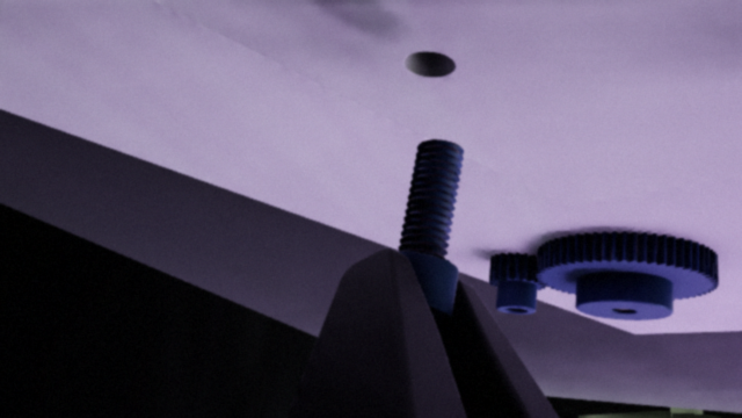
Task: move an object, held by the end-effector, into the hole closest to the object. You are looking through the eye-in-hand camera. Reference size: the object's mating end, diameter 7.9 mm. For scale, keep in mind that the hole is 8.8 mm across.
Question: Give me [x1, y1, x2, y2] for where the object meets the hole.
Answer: [330, 20, 670, 360]
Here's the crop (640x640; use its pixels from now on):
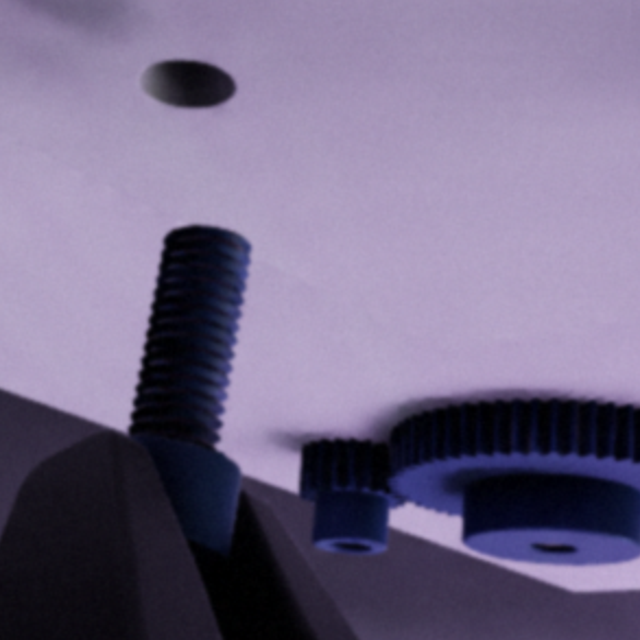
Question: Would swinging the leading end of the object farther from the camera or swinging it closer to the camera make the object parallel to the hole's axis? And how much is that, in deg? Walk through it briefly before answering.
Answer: If it were straight, the object would be seen about 68° from end-on
It's seen about 67° from end-on
Its back end leans 68 - 67 = 1° closer to the camera, so its leading end points farther from the camera
Final answer: Closer, 1°
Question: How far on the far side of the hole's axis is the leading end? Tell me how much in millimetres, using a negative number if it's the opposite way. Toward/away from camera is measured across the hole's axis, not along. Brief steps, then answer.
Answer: Leading end at (208, 243), hole at (186, 85)
Gap along the axis ≈ 15.5 mm
Pushed straight in, it lands at (223, 88)
Its miss has a component of 1.0 px closer to the camera
Scale that way ≈ 5.27 px/mm
Offset = 1.0 / 5.27 = 0.2 mm
Final answer: -0.2
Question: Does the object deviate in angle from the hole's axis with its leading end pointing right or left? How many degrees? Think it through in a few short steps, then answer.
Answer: Leading end at (208, 243)
20 mm back along its center line: (169, 458)
If it were straight, that would be at (187, 461)
The difference has a component of 17.5 px left
At about 11.84 px/mm, that's 17.5 / 11.84 = 1.5 mm
Its back end leans asin(1.5 / 20) = 4° that way, so its leading end points right
Final answer: Right, 4°
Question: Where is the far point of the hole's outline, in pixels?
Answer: (184, 108)
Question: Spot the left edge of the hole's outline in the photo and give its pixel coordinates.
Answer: (138, 81)
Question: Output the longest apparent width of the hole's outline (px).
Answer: 95 px
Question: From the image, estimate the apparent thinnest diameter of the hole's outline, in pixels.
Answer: 46 px
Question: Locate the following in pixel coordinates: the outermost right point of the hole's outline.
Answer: (234, 90)
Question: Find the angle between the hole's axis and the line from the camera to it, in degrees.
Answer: 61°
